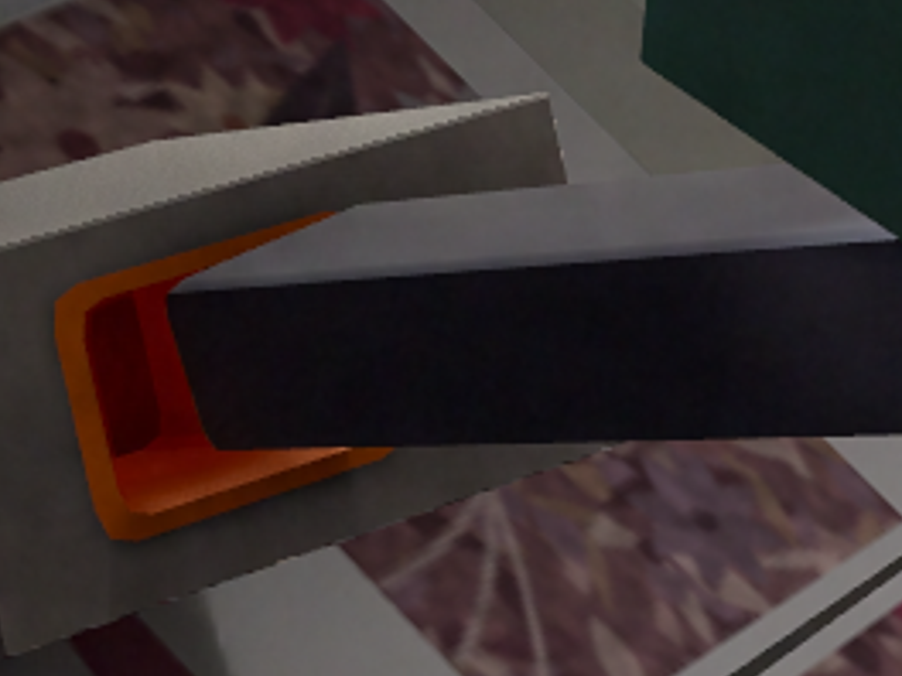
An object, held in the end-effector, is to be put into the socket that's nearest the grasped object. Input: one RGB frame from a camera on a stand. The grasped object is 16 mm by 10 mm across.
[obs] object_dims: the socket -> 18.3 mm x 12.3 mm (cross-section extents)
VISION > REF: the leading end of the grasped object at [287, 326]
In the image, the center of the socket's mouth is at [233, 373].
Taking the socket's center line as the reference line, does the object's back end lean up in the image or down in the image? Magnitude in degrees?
0°
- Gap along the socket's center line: 3.1 mm
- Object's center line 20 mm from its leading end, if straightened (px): [506, 313]
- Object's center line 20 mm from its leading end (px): [509, 313]
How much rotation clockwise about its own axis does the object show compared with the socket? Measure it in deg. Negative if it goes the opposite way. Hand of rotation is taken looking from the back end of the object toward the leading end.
-5
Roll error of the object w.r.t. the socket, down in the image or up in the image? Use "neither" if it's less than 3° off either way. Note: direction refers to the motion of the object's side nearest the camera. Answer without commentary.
Down
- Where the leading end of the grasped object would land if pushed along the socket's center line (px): [256, 328]
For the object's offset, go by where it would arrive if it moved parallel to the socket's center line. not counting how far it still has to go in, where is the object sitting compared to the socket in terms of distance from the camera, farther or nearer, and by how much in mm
farther, 1.7 mm
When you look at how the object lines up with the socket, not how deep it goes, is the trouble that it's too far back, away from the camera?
Yes
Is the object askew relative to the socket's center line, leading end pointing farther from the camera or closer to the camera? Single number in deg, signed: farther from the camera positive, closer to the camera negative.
-1
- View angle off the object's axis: 36°
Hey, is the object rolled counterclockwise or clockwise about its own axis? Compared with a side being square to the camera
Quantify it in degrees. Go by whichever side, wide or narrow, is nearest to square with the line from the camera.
17° counterclockwise
